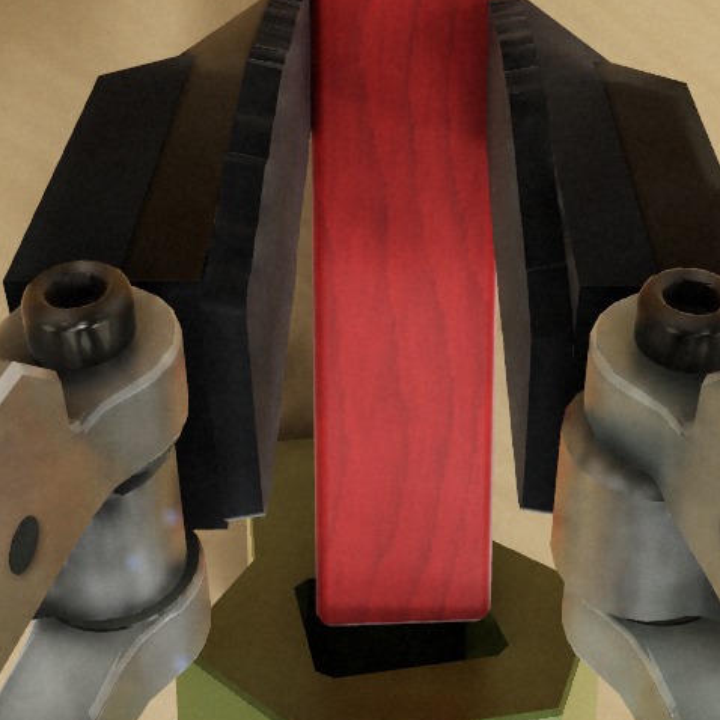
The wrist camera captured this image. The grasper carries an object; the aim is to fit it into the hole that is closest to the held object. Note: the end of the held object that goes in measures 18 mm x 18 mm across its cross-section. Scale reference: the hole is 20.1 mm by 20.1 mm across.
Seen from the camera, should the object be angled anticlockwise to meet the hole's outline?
Yes
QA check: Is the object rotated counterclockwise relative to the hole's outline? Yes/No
No
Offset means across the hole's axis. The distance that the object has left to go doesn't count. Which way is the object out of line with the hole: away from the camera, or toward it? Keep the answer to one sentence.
It is out of line away from the camera.
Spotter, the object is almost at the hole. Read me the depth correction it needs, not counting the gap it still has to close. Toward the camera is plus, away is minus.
+2.0 mm
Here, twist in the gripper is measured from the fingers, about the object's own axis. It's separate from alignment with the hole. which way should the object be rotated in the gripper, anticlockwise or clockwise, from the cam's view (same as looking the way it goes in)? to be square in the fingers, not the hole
clockwise
